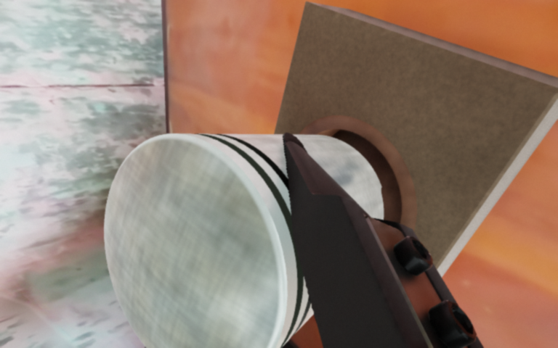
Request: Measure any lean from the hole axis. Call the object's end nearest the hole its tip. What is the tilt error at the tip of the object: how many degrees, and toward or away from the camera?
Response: 18° away from the camera
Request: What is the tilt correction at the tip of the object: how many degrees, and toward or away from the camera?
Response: 18° toward the camera
